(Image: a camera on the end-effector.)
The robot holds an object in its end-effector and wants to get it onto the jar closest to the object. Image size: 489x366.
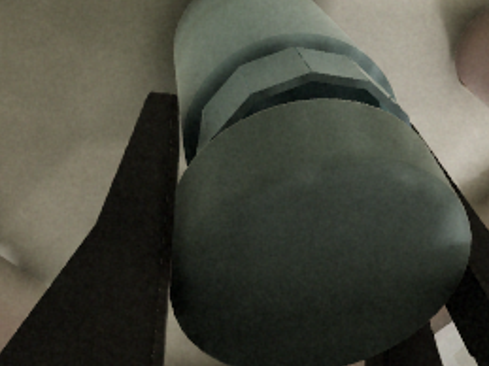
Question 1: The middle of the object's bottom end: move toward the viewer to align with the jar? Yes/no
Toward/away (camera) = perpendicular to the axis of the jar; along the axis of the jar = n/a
yes
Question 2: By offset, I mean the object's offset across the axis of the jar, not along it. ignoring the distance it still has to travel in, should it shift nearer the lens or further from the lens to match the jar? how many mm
nearer the lens, 2.1 mm
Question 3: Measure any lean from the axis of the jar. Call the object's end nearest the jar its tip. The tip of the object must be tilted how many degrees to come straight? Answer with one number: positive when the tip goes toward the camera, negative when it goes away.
-7°
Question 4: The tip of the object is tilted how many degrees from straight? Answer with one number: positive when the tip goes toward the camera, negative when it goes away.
+7°
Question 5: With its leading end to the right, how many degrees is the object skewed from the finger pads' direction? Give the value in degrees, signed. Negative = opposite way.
-1
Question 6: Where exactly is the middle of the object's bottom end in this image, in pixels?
x=310, y=210
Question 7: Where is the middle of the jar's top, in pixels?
x=316, y=178
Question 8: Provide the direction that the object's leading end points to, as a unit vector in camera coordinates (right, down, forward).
[-0.29, -0.60, 0.75]
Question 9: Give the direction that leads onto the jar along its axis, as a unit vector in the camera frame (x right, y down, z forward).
[-0.33, -0.48, 0.81]
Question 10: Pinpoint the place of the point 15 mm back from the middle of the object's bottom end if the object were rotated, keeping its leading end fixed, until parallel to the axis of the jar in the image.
x=335, y=269
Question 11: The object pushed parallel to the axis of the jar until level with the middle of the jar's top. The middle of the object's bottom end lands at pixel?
x=304, y=195
